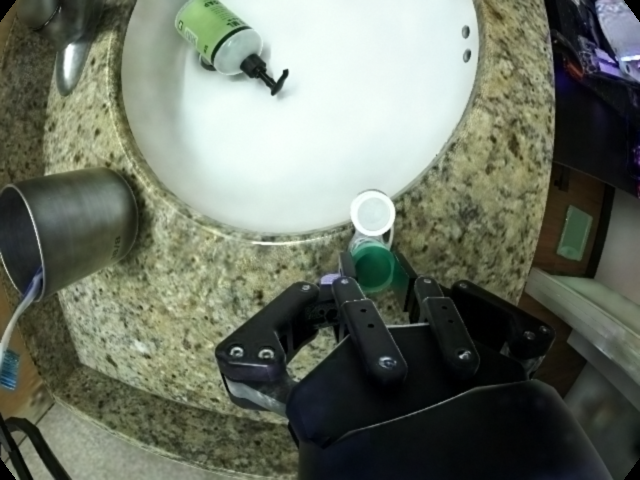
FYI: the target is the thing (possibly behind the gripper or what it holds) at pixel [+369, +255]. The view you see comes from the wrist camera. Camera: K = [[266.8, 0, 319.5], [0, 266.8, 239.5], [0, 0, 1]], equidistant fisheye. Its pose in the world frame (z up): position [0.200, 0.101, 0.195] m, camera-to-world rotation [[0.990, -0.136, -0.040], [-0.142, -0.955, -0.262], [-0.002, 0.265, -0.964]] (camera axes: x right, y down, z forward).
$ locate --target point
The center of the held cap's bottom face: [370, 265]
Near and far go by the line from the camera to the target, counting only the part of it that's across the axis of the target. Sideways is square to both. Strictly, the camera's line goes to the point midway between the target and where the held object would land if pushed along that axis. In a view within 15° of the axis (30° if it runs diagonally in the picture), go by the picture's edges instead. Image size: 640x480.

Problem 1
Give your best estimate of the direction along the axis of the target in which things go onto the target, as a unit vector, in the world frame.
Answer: [0.00, 0.00, -1.00]

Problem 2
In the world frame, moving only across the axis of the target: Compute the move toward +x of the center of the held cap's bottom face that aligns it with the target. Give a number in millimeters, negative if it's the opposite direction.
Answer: 2.6
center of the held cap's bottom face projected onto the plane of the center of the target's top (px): [365, 255]
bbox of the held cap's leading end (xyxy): [346, 242, 393, 286]

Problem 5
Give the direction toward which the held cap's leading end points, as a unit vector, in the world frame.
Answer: [0.01, 0.00, -1.00]
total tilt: 0°
